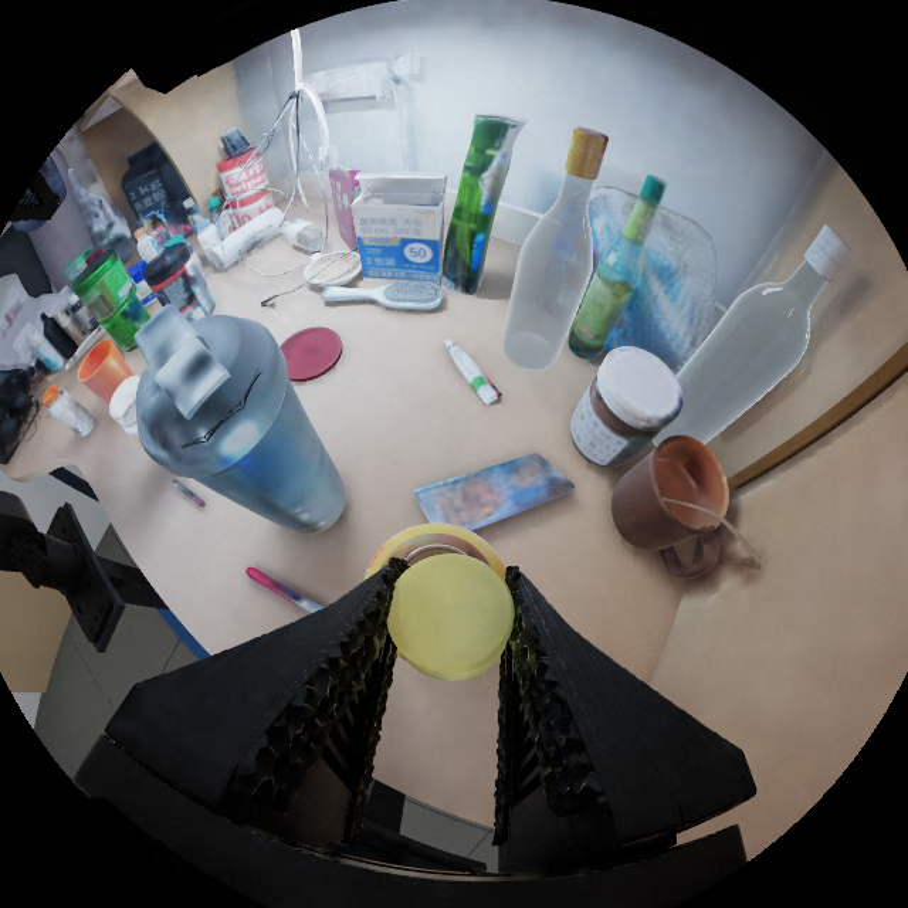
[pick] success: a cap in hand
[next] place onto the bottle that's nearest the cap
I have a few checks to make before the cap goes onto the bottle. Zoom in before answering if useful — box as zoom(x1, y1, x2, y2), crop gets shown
zoom(290, 480, 590, 780)
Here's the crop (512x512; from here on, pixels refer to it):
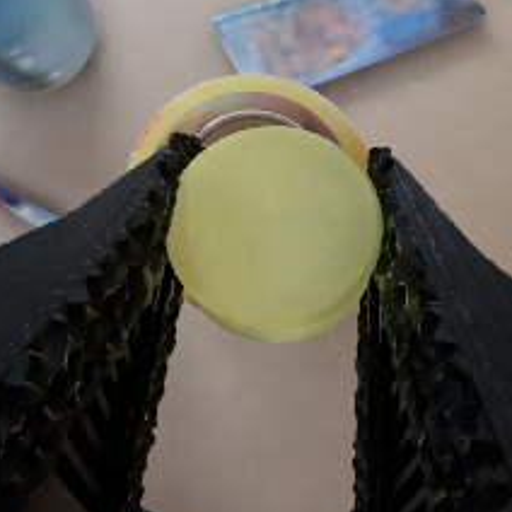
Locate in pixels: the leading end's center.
[276, 249]
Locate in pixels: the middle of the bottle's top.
[253, 182]
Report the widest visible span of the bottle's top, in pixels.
146
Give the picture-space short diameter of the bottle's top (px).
140
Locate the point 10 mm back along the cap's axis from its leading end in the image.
[274, 233]
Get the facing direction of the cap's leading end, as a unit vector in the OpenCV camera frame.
[0.03, 0.67, 0.74]
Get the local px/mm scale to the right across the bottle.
5.8
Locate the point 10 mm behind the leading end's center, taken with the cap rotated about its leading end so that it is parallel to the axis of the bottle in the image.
[280, 253]
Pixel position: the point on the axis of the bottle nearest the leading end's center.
[253, 179]
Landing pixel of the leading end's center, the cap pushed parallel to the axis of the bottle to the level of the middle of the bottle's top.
[274, 248]
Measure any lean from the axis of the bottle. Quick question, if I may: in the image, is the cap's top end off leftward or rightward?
It is off 4.5° leftward.
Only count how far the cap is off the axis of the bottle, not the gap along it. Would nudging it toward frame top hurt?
No
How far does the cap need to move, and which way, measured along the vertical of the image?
11 mm toward the top
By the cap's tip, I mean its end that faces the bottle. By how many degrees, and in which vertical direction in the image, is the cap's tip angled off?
16.5° down
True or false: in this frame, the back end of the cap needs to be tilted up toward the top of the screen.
False
